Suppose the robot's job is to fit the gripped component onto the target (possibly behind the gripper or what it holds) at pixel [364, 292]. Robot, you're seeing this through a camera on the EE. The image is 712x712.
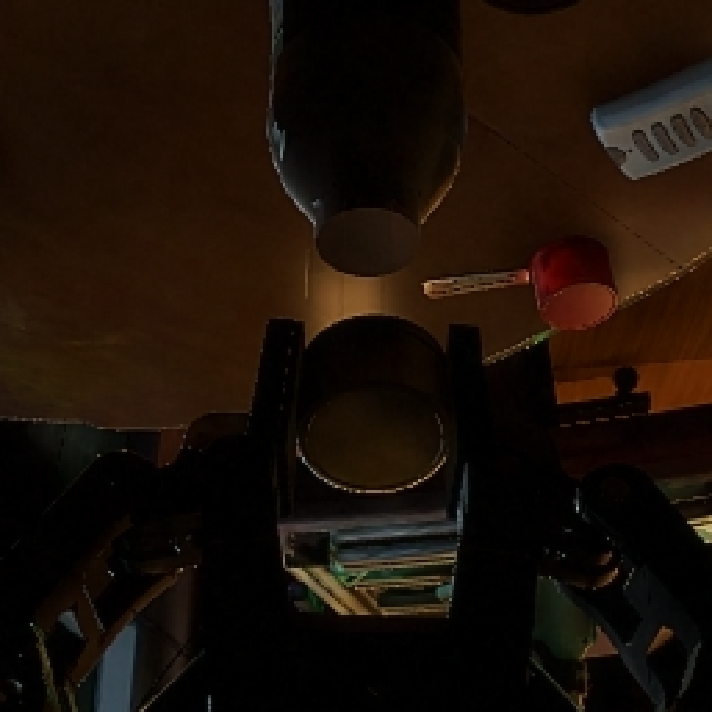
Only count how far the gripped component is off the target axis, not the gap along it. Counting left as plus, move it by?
1.9 mm
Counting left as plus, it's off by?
-1.9 mm
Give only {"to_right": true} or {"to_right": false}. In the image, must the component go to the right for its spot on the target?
{"to_right": false}
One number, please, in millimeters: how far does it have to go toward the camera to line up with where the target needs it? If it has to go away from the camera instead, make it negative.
+7.5 mm
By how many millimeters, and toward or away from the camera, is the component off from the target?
7.5 mm away from the camera.
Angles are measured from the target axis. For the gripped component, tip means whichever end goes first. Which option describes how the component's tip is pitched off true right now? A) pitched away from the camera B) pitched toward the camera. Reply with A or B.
A
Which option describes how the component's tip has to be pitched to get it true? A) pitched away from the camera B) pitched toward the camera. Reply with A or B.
B
